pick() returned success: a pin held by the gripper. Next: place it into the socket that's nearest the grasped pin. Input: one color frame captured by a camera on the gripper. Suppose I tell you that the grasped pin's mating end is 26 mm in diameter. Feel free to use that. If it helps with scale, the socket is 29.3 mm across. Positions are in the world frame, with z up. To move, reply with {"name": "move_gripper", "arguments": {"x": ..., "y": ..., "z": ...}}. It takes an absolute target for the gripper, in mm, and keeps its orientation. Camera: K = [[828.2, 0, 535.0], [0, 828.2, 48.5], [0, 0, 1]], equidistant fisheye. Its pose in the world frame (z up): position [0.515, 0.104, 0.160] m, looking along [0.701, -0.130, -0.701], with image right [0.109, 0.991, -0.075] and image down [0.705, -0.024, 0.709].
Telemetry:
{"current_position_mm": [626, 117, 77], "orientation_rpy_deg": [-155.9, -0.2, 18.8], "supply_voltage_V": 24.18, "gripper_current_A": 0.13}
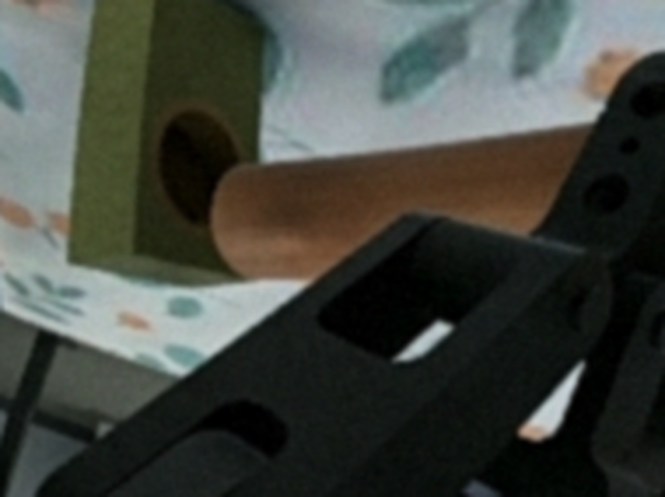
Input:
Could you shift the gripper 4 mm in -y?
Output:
{"name": "move_gripper", "arguments": {"x": 626, "y": 113, "z": 77}}
